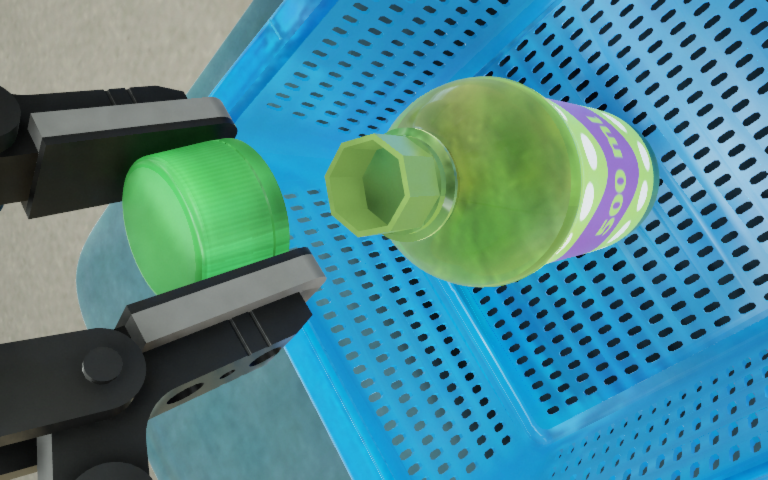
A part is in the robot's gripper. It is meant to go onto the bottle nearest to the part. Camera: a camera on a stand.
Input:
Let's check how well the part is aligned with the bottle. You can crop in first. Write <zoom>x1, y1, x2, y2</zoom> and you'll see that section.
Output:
<zoom>70, 20, 470, 420</zoom>
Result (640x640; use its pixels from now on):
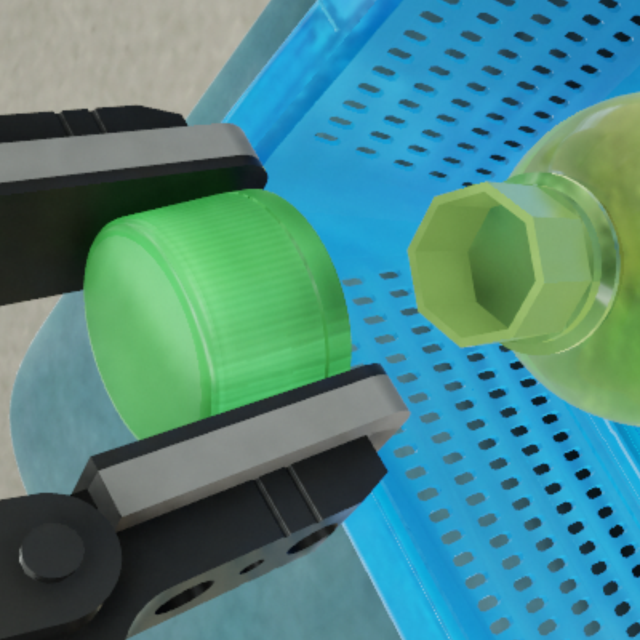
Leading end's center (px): (276, 310)
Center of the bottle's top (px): (472, 266)
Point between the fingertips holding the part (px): (255, 317)
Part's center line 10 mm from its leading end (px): (205, 329)
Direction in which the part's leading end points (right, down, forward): [0.69, -0.25, 0.68]
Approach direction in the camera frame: [0.54, -0.08, 0.83]
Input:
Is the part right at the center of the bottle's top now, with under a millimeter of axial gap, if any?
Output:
No
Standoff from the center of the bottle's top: 36 mm
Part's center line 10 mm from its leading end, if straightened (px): (214, 314)
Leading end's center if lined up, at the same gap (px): (306, 270)
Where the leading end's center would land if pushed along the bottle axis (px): (444, 299)
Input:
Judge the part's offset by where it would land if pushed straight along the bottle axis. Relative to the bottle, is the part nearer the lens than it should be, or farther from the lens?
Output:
Farther
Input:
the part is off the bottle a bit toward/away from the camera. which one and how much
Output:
away, 6 mm
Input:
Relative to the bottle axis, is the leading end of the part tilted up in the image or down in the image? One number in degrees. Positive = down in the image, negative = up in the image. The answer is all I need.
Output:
-10
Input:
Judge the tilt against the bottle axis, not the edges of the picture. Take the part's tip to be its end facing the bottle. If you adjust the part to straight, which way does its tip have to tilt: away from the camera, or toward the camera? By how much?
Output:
Away from the camera, 12 degrees
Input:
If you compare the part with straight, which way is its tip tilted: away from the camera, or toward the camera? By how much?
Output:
Toward the camera, 12 degrees
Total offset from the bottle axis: 7 mm
